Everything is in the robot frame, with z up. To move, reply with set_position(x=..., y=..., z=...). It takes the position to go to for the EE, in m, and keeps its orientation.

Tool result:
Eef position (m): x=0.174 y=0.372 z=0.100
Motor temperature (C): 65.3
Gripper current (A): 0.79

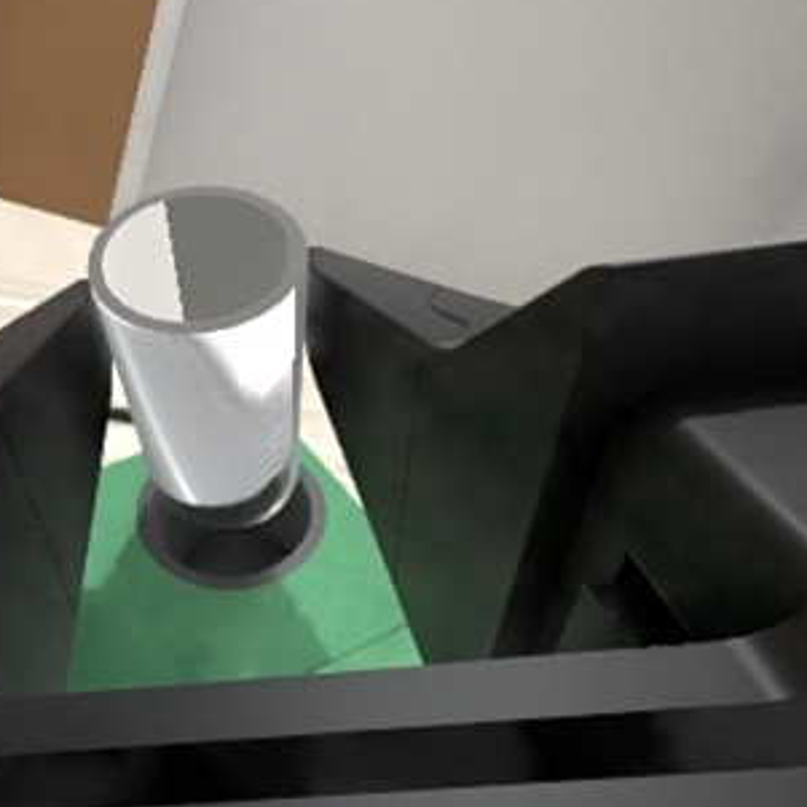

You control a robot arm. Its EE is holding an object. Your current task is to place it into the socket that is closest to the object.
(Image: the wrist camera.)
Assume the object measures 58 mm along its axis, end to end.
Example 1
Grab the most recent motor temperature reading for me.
65.3 C
